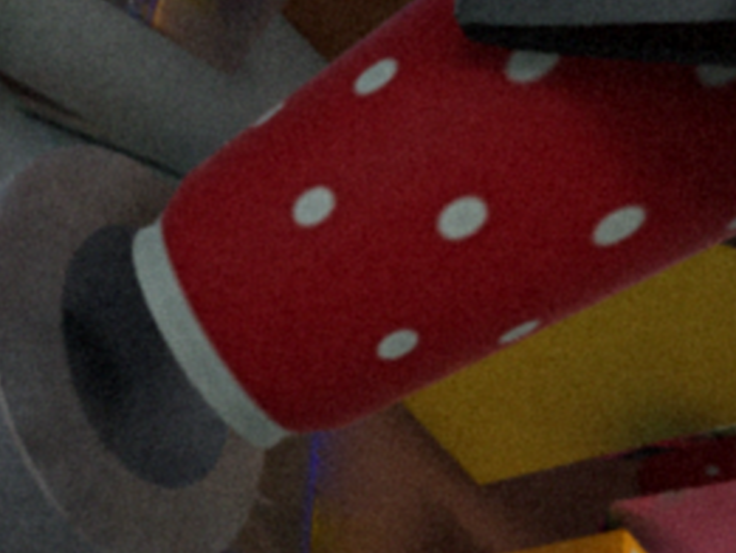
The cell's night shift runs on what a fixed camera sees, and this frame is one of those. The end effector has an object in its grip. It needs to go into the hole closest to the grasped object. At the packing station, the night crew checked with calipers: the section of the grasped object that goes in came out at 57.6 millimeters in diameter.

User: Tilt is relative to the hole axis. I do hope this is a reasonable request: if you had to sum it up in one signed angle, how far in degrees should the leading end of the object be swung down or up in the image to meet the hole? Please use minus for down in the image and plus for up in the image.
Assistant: +13°
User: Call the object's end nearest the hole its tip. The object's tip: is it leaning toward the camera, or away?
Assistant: toward
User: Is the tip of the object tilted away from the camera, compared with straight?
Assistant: No
